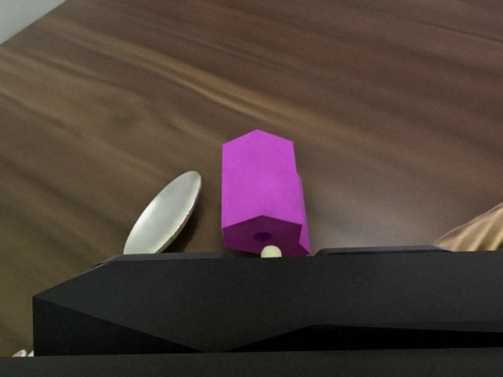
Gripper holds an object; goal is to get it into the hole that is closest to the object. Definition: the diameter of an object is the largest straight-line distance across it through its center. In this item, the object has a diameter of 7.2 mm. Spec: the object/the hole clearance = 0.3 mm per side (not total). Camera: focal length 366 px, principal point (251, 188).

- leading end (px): (271, 248)
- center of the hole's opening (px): (262, 236)
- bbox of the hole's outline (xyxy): [252, 232, 272, 241]
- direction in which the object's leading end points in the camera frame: [0.00, -0.76, 0.65]
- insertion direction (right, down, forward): [-0.03, -0.83, 0.55]
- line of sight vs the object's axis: 59 degrees
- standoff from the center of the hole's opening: 0.0092 m
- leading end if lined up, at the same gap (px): (263, 258)
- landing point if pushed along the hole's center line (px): (269, 226)
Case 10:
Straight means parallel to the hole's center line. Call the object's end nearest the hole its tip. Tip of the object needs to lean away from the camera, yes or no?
No
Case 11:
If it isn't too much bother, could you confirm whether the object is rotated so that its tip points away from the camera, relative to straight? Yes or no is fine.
Yes
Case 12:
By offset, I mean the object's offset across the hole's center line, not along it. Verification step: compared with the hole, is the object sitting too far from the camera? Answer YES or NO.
NO
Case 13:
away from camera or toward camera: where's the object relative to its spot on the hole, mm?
toward camera, 8.7 mm
